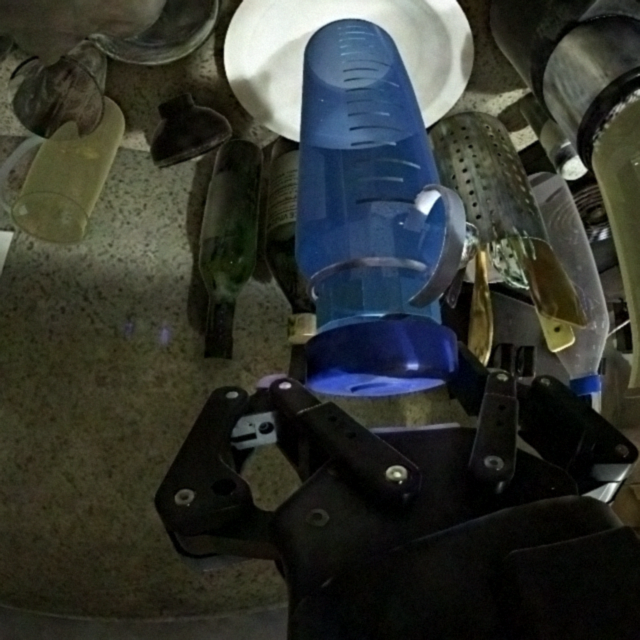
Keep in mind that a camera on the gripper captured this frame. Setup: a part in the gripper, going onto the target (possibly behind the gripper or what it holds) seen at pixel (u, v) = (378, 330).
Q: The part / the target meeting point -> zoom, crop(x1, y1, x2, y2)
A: crop(180, 180, 480, 480)
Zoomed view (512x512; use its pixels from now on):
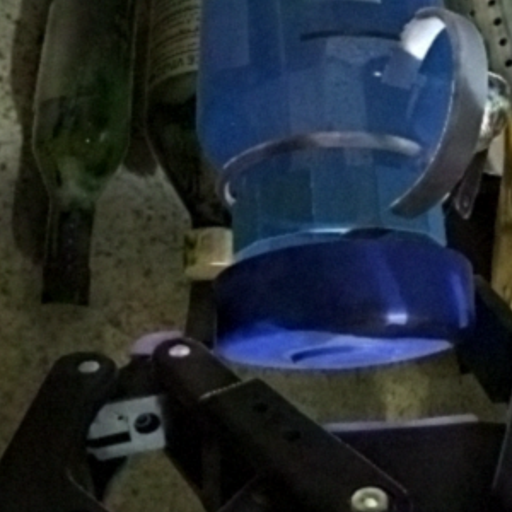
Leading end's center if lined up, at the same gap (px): (340, 290)
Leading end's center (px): (343, 280)
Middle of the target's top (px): (338, 257)
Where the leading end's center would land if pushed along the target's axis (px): (341, 244)
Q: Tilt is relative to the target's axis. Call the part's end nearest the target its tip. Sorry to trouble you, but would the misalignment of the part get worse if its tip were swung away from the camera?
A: Yes
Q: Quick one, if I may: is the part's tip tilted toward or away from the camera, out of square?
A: Away
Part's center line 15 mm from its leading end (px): (346, 332)
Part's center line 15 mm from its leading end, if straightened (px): (346, 333)
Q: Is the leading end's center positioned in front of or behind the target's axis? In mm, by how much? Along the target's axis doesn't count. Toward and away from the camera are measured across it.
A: Can't tell exactly from this view: somewhere between 23.0 mm in front and 13.0 mm in front. I'd look again from closer, or from another side.
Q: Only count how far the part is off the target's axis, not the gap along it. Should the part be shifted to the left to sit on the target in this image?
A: Yes
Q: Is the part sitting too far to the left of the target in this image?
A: No
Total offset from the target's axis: 15.0 mm
